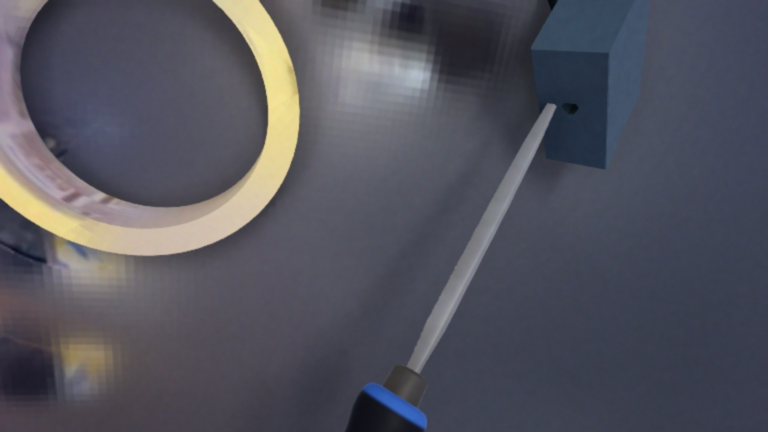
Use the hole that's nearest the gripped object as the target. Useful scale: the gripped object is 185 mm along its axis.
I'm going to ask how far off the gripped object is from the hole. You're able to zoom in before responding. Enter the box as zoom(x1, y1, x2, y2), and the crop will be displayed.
zoom(460, 70, 590, 200)
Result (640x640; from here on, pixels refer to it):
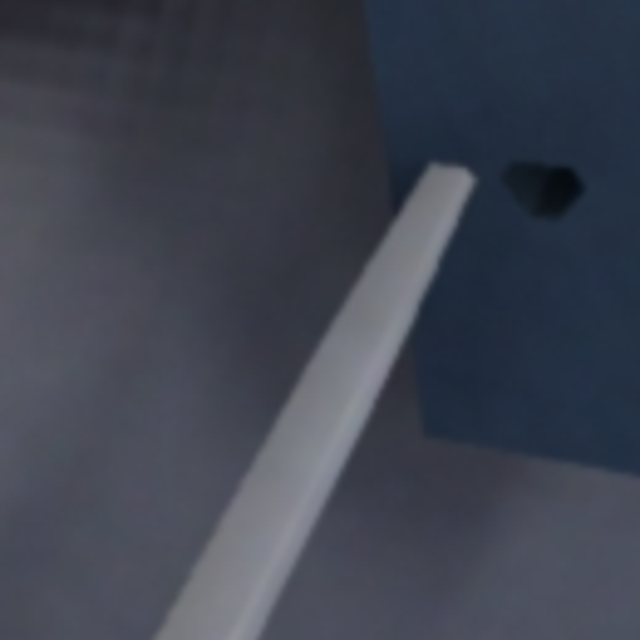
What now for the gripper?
Move the gripped object 0.006 m right and 0.003 m away from the camera. Then guide it straight in.
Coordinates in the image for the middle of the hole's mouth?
[542, 192]
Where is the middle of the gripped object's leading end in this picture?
[447, 179]
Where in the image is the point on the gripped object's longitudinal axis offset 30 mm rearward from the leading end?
[262, 533]
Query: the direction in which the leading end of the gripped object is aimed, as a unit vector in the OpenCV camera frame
[0.50, -0.80, 0.32]
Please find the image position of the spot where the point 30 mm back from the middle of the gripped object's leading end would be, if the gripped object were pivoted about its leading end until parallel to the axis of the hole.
[261, 534]
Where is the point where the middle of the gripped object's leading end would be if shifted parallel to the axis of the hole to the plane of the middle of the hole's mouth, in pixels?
[475, 125]
